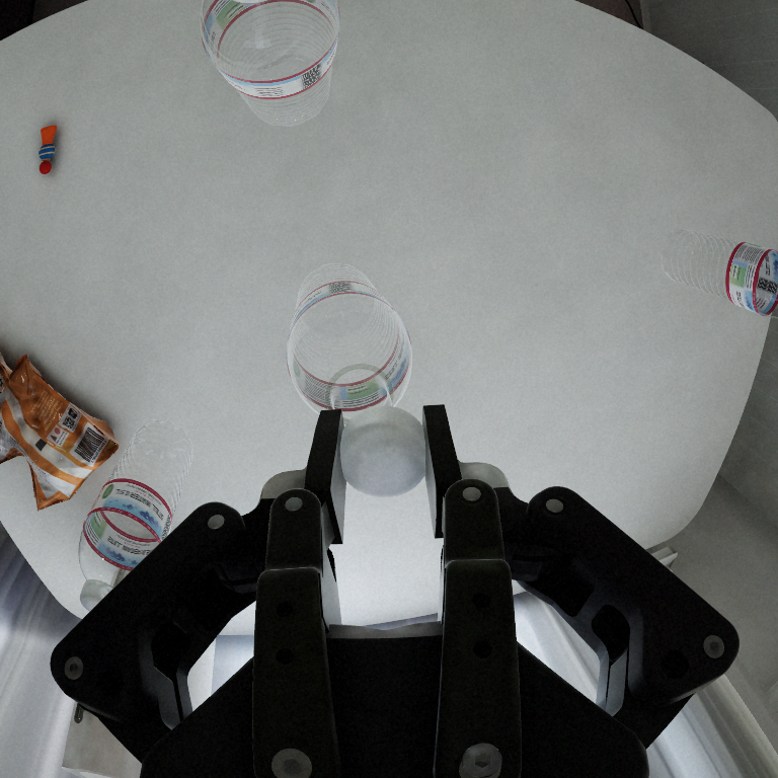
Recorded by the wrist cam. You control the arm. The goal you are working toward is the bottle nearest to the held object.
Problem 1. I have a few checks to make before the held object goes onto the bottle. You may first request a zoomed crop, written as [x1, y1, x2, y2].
[310, 360, 460, 510]
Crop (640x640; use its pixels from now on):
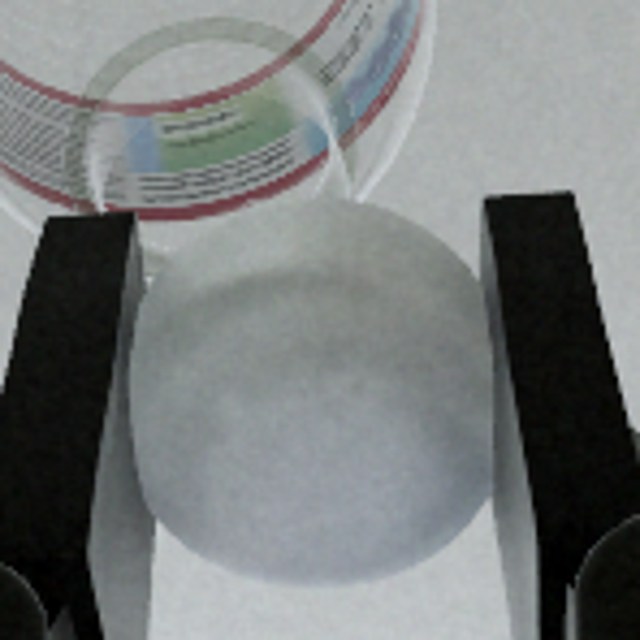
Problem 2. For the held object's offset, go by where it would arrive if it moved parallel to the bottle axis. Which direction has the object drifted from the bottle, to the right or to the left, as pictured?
It has drifted to the right.
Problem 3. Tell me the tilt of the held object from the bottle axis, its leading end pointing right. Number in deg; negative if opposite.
9
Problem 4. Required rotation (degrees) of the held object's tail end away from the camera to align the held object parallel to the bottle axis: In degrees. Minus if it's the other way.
7
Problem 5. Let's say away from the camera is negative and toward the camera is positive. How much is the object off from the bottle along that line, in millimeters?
-1 mm
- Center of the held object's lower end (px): (315, 364)
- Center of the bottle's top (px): (226, 208)
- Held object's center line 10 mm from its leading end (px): (314, 433)
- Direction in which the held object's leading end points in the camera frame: [-0.01, -0.36, 0.93]
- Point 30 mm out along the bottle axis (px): (279, 402)
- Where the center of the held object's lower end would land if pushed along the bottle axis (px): (265, 206)
